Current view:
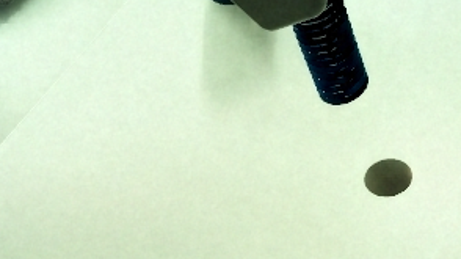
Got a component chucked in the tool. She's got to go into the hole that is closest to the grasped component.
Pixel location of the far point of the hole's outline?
(384, 159)
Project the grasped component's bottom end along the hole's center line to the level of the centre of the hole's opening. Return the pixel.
(370, 196)
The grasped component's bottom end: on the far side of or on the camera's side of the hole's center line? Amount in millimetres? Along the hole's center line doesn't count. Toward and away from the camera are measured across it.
camera's side, 3 mm
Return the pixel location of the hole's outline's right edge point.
(411, 172)
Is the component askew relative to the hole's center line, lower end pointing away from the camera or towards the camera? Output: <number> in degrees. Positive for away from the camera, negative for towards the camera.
-3.0
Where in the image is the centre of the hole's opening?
(388, 177)
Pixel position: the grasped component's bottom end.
(344, 87)
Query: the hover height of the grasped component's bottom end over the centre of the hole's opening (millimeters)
28 mm
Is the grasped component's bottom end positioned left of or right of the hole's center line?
left
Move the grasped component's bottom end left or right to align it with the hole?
right
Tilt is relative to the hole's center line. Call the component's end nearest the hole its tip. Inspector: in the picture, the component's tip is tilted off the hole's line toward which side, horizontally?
Right
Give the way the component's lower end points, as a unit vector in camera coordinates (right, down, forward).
[0.20, 0.58, 0.79]
